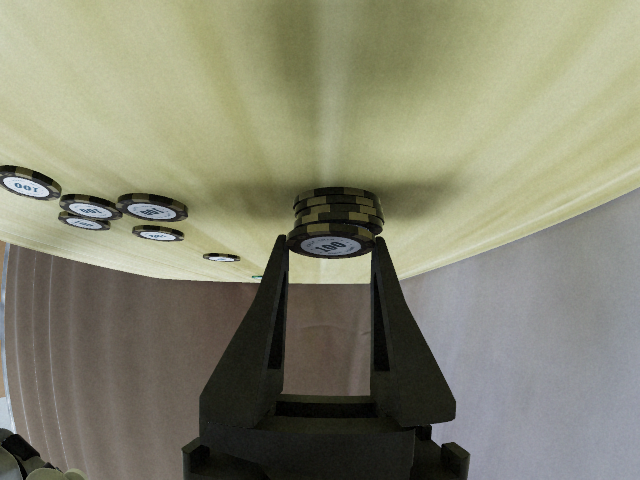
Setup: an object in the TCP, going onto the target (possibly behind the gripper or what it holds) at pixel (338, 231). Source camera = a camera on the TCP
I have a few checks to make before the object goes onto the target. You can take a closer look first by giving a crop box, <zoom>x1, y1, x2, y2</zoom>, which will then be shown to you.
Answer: <zoom>250, 160, 420, 330</zoom>
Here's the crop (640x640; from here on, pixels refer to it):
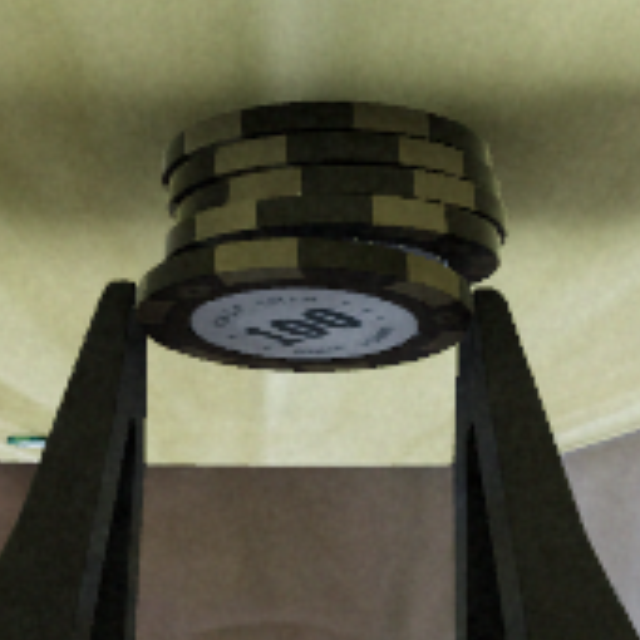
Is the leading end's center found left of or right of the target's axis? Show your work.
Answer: Leading end at [304, 301], target at [332, 270]
Gap along the axis ≈ 3.7 mm
Pushed straight on, it lands at [304, 271]
Its miss has a component of 27.9 px left
Scale that way ≈ 8.35 px/mm
Offset = 27.9 / 8.35 = 3.3 mm
So: left
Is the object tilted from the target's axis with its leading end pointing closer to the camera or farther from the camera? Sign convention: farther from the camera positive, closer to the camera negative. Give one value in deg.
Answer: +7
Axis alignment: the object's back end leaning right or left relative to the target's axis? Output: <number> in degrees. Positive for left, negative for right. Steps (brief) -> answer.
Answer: Leading end at [304, 301]
10 mm back along its center line: [302, 382]
If it were straight, that would be at [304, 384]
The difference has a component of 1.4 px left
At about 8.55 px/mm, that's 1.4 / 8.55 = 0.2 mm
Its back end leans asin(0.2 / 10) = 1° that way, so its leading end points right
So: +1
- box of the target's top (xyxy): [167, 224, 501, 305]
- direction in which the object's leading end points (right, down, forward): [0.03, -0.94, 0.33]
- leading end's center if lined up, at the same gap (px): [332, 300]
